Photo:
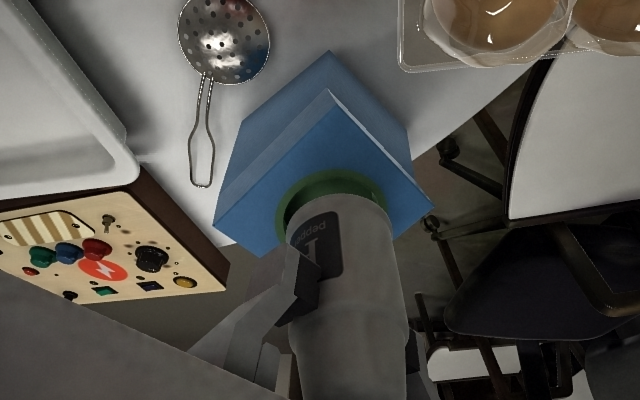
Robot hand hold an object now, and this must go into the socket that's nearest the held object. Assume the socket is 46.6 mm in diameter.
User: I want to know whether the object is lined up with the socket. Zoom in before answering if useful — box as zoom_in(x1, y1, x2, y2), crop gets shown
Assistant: zoom_in(200, 50, 550, 400)
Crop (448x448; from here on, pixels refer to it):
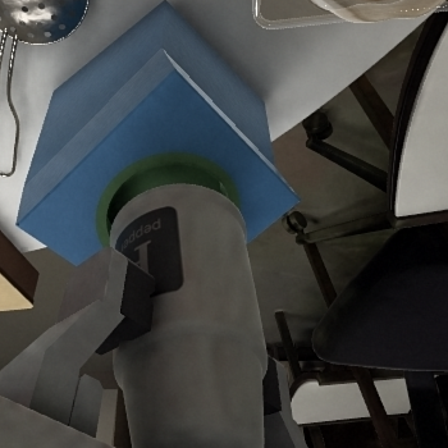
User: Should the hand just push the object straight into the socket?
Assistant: No. Swing the object's tail end 8° to the right and 4° toward the viewer, pivoting on its leading end. Shift the object 1 mm to the left and 3 mm away from the viewer. Then guide it straight in.
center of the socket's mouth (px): x=169, y=218
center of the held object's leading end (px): x=177, y=238
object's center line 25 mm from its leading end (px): x=183, y=294
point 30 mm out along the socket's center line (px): x=184, y=270
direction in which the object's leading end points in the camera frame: [-0.02, -0.59, 0.81]
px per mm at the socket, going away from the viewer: 2.2
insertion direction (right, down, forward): [-0.14, -0.50, 0.86]
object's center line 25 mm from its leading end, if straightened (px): x=193, y=287
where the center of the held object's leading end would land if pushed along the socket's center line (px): x=169, y=211
